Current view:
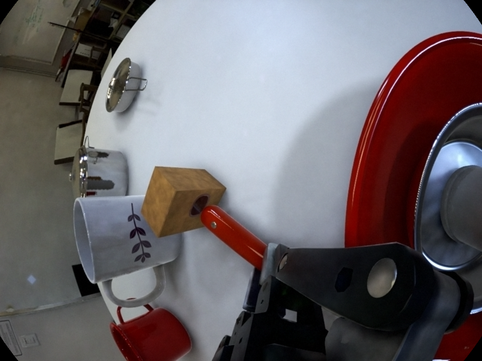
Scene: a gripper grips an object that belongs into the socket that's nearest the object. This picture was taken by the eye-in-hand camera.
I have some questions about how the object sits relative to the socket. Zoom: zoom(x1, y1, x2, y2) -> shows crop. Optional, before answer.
zoom(180, 180, 280, 280)
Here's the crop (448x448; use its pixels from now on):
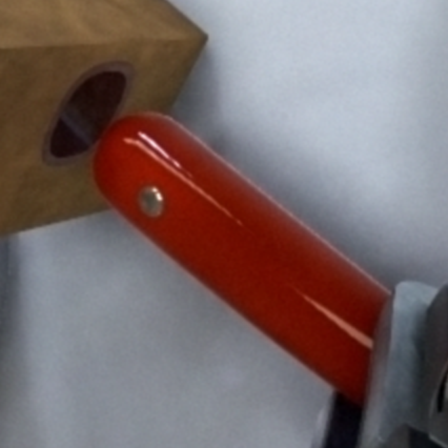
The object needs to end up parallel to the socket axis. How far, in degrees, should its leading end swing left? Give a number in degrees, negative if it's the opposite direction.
-4.3
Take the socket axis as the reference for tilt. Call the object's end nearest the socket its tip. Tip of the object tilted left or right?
Left
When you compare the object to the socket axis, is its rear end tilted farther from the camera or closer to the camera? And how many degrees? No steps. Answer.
Closer, 3.7 deg
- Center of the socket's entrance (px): (88, 115)
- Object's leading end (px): (110, 137)
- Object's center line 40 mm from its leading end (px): (287, 281)
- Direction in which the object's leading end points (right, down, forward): [-0.74, -0.47, 0.49]
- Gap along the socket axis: 6.1 mm
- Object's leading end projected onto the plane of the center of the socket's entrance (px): (88, 114)
